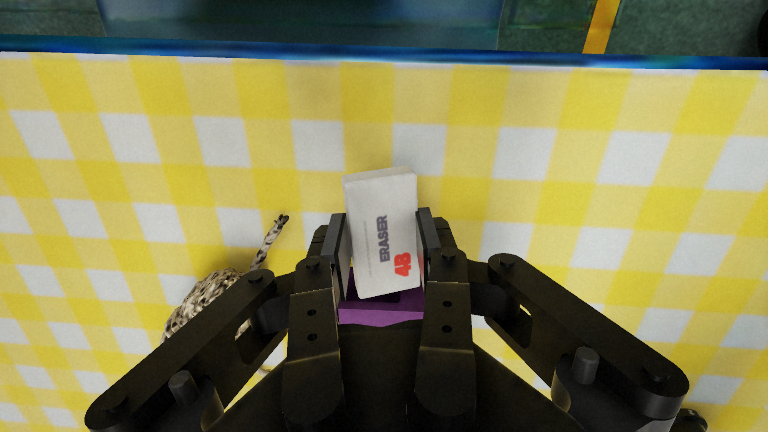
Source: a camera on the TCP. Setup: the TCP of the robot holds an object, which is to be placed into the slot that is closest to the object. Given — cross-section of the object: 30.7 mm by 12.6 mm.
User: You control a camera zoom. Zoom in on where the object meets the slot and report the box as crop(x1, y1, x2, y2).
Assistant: crop(300, 130, 510, 340)
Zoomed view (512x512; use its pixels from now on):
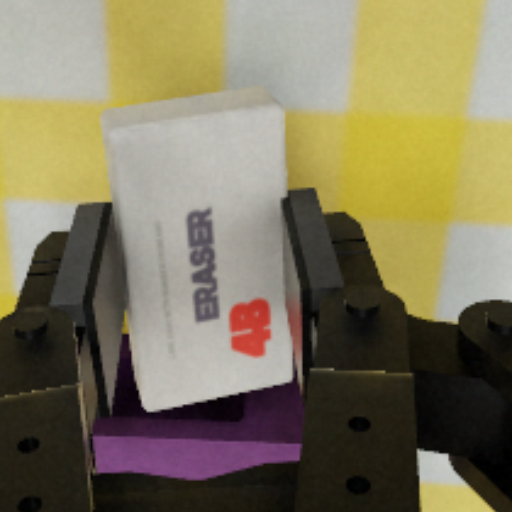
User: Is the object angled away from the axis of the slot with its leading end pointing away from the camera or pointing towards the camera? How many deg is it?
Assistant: 22 degrees towards
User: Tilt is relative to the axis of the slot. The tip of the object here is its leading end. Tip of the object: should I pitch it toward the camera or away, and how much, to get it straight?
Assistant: Away, 22°
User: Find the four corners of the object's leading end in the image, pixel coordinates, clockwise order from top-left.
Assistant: (134,378), (276,349), (295,384), (145,416)
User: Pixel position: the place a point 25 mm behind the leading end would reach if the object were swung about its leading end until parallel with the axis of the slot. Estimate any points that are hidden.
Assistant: (207,311)
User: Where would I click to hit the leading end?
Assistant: (213,381)
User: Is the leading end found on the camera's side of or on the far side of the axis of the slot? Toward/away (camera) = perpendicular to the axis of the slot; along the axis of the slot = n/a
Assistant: camera's side
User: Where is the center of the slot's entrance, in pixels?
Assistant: (168,388)
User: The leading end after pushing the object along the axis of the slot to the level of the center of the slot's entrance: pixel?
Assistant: (215,395)
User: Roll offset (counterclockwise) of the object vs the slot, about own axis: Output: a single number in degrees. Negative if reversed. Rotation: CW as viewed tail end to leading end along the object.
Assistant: 19
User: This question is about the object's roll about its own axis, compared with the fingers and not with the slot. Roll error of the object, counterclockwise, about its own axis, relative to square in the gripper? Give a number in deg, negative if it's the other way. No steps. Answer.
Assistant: 13
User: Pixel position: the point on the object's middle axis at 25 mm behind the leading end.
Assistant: (204,275)
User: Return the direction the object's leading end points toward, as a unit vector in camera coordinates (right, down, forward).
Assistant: [0.07, 0.89, 0.44]
